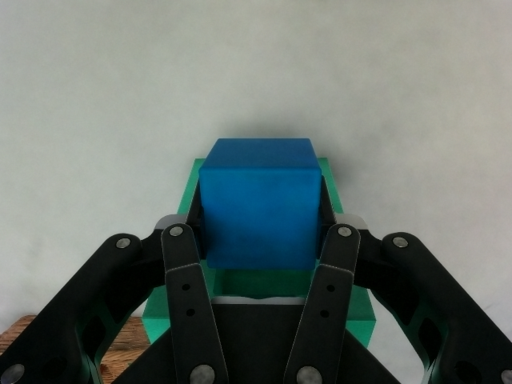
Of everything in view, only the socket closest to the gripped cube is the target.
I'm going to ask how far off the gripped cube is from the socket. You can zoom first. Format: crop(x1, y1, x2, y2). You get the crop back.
crop(170, 114, 440, 384)
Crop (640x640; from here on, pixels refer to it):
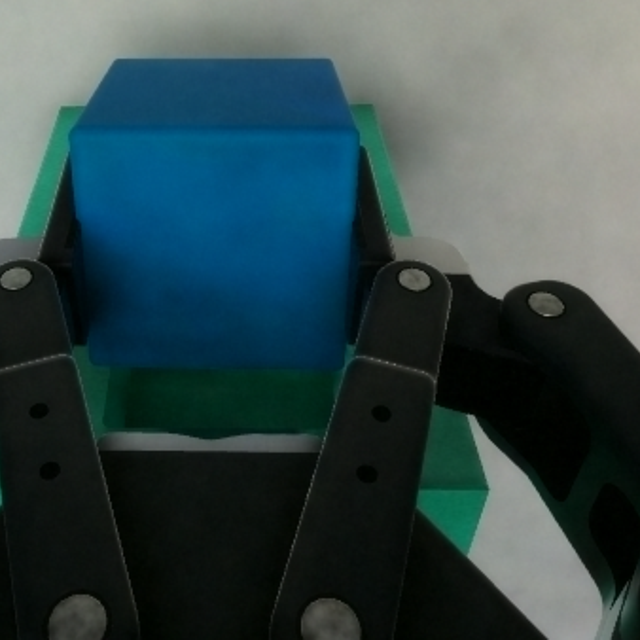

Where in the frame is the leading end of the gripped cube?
(220, 303)

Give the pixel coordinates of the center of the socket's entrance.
(230, 332)

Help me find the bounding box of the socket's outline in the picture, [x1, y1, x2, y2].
[101, 256, 362, 429]

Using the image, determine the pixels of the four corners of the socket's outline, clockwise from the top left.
(127, 256), (333, 256), (362, 429), (101, 427)

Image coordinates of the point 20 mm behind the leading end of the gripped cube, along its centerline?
(219, 222)

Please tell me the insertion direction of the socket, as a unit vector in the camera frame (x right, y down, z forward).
[0.02, 0.81, 0.59]

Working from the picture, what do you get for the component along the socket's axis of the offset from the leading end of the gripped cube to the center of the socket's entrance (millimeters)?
9.3

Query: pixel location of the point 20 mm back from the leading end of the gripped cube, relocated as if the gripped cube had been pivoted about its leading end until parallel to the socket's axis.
(219, 233)

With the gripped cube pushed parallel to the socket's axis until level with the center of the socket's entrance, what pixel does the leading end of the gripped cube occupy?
(220, 332)

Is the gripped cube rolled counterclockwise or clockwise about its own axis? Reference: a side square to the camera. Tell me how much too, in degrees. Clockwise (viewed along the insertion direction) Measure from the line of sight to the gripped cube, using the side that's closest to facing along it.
2° clockwise

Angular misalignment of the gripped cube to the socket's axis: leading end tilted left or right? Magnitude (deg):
0°

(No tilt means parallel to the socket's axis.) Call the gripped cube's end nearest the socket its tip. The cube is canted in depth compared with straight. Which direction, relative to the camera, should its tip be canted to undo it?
Away from the camera

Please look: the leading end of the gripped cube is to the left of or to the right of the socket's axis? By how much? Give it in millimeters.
2.4 mm left

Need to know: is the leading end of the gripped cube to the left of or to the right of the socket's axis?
left

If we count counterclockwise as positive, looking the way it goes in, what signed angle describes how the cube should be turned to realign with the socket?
2°

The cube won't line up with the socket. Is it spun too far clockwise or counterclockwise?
It's spun 2° too far clockwise.

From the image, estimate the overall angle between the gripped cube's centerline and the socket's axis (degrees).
12
